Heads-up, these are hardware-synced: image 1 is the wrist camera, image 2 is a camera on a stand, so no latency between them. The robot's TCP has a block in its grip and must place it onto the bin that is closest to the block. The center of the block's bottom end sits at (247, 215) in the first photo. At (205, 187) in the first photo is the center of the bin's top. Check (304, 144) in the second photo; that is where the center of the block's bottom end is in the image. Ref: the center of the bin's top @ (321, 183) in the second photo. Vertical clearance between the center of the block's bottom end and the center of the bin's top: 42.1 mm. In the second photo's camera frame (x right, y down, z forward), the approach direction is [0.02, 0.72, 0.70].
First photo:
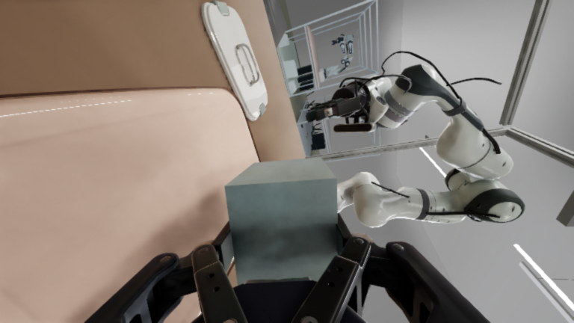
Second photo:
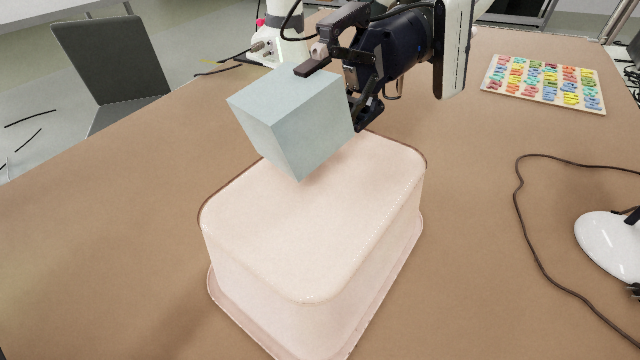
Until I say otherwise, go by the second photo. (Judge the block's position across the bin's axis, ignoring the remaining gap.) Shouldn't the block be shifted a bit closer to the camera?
Yes

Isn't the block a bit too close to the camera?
No

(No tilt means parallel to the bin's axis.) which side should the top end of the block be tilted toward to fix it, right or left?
right

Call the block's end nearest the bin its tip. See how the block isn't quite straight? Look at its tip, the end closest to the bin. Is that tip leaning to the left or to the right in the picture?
Right

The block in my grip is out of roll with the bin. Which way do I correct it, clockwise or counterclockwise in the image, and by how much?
Counterclockwise, by 12°.

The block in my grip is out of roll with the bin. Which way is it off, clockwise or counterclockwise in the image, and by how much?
Clockwise, by 12°.

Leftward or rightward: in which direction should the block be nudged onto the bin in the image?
Rightward

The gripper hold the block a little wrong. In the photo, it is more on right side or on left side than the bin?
Left side

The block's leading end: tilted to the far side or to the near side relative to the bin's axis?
Far side

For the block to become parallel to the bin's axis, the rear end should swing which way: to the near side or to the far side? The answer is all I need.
Far side
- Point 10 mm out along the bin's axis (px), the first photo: (213, 187)
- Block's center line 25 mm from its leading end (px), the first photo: (272, 214)
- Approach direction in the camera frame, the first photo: [-0.94, 0.14, 0.30]
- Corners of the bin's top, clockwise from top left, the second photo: (204, 213), (325, 121), (419, 157), (314, 295)
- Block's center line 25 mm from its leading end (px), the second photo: (297, 128)
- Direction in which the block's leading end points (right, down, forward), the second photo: [0.27, 0.64, 0.72]
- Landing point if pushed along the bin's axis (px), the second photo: (306, 170)
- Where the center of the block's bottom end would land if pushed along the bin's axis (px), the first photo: (212, 217)
